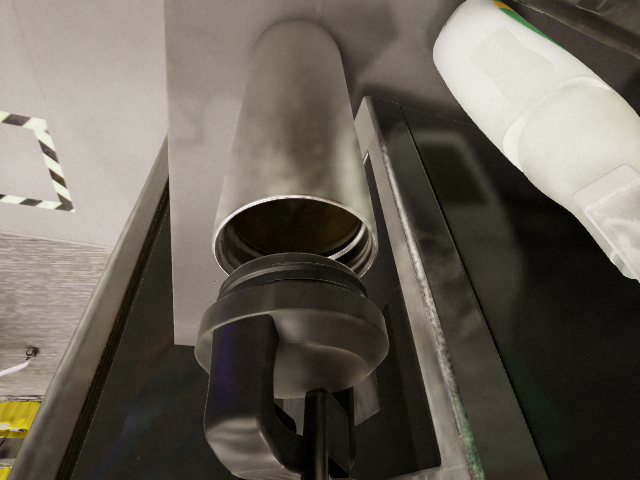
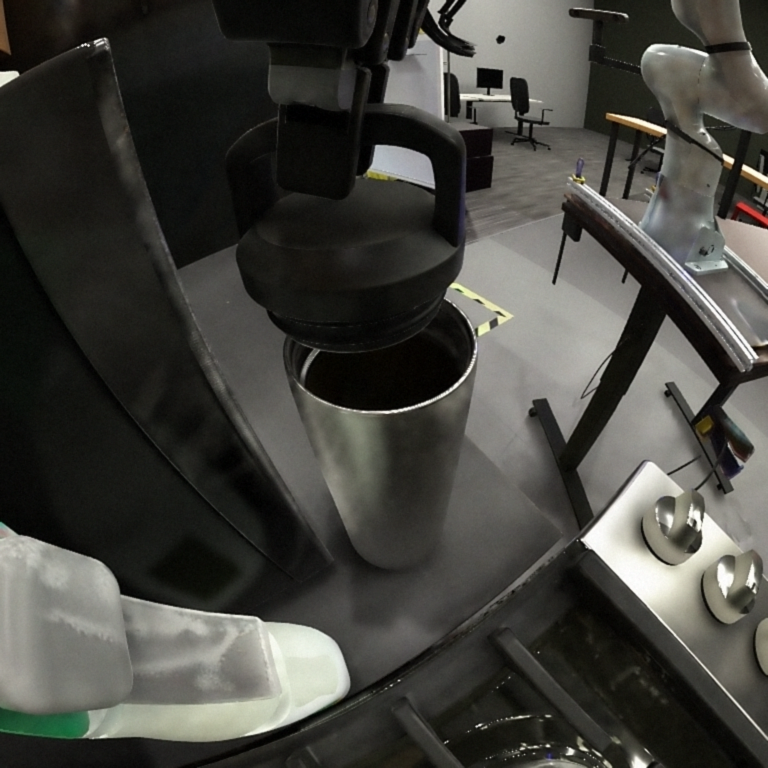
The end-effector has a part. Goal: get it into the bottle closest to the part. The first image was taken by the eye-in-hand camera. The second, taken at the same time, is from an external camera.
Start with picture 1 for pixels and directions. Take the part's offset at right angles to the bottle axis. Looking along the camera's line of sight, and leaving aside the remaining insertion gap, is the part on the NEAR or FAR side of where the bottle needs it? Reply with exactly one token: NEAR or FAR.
FAR

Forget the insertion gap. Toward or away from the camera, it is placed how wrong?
Too far away from the camera

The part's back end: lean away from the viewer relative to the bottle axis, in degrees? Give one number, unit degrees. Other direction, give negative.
-1.2
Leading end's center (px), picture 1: (294, 293)
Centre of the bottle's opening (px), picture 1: (296, 256)
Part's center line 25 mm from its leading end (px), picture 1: (293, 346)
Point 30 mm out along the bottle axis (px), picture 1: (295, 317)
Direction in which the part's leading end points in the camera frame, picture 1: [-0.05, -0.75, 0.66]
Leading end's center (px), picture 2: (356, 297)
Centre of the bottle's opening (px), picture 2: (379, 336)
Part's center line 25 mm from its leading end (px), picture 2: (350, 237)
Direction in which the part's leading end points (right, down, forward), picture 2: [0.04, 0.65, 0.76]
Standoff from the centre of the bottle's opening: 12.5 mm
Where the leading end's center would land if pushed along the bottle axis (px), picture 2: (359, 323)
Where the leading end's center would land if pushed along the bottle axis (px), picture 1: (294, 271)
